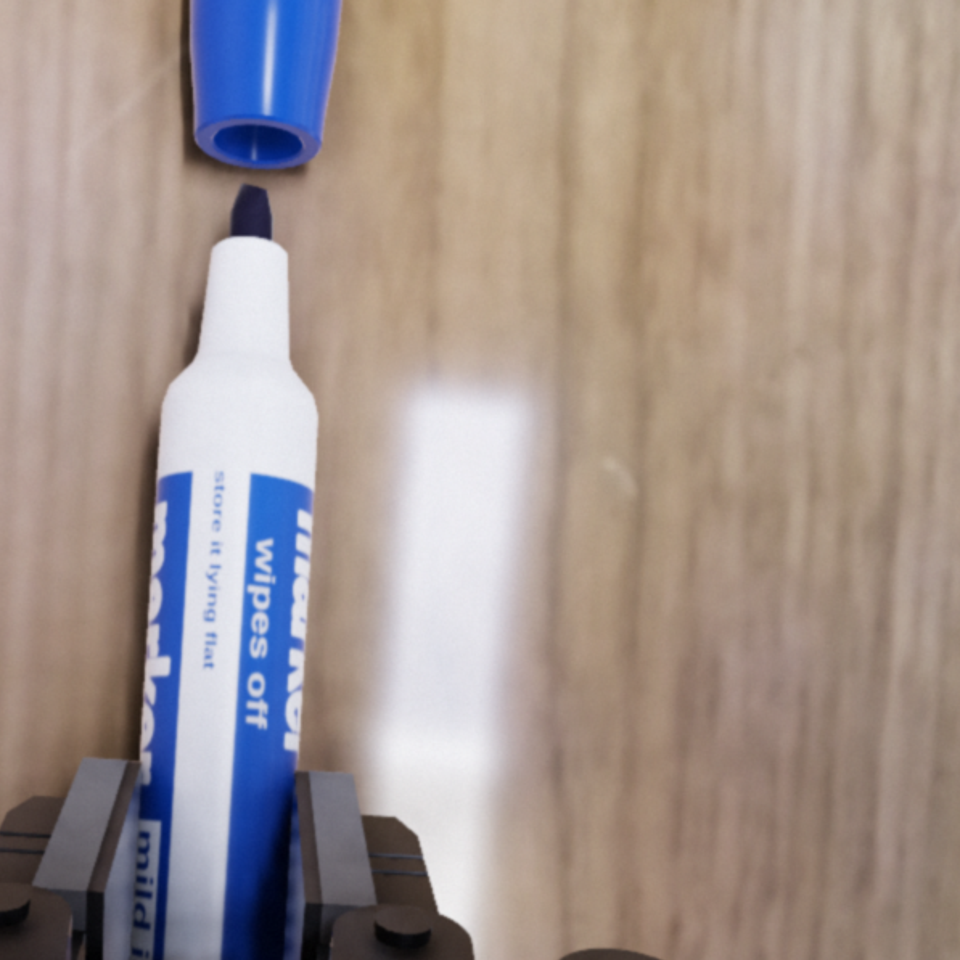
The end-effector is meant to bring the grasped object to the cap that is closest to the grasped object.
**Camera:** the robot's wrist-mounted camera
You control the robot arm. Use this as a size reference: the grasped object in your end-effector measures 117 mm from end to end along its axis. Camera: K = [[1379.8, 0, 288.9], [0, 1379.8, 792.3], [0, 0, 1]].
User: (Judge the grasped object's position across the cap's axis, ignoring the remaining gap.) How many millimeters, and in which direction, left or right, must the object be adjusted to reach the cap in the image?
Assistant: 0.8 mm, right

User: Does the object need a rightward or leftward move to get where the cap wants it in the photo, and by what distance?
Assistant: Rightward, 0.8 mm

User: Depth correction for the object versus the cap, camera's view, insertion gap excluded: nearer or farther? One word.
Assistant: farther

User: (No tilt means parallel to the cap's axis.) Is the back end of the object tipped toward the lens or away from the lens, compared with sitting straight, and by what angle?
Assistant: Toward the lens, 3.7°
